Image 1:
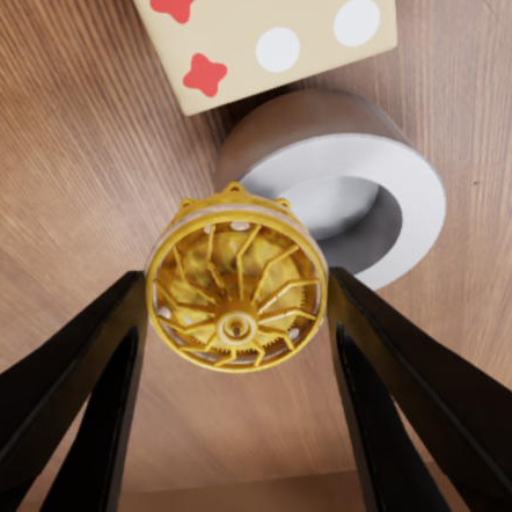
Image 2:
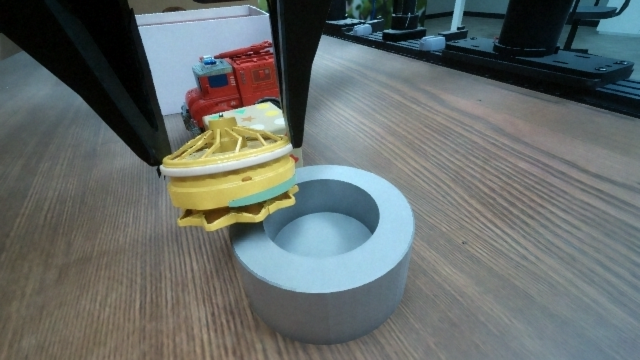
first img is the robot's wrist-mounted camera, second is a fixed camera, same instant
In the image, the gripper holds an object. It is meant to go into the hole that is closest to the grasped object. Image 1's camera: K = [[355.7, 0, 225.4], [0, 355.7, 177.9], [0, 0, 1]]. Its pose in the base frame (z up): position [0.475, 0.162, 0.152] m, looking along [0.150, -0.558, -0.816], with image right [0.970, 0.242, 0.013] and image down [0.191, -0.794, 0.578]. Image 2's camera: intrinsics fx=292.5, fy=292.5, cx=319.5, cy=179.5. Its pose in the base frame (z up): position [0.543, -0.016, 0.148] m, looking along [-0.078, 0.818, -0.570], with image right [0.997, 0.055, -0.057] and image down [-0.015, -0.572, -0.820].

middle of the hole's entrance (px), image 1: (327, 235)
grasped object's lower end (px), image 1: (234, 254)
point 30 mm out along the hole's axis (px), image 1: (352, 309)
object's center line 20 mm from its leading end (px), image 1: (235, 289)
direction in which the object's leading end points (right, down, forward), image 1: [0.01, -0.28, 0.96]
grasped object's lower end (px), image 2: (241, 204)
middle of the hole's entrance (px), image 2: (320, 211)
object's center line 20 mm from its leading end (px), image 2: (230, 158)
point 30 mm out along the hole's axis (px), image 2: (316, 154)
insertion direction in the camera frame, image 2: [0.06, 0.82, 0.57]
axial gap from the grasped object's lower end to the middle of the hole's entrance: 10 mm
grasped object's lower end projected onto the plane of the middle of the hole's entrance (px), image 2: (246, 222)
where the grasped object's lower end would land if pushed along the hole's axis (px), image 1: (233, 232)

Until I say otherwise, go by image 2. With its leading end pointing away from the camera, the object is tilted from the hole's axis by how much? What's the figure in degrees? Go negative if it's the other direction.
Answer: -19

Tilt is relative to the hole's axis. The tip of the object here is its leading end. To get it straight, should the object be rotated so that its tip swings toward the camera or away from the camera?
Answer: Away from the camera

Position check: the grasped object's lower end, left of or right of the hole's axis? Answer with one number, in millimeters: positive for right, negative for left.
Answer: -33

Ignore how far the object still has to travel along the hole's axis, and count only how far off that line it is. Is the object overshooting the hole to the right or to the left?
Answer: left

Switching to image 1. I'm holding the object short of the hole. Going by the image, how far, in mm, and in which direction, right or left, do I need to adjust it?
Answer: 32 mm, right

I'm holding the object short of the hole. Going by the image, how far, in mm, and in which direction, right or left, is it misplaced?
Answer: 32 mm, left
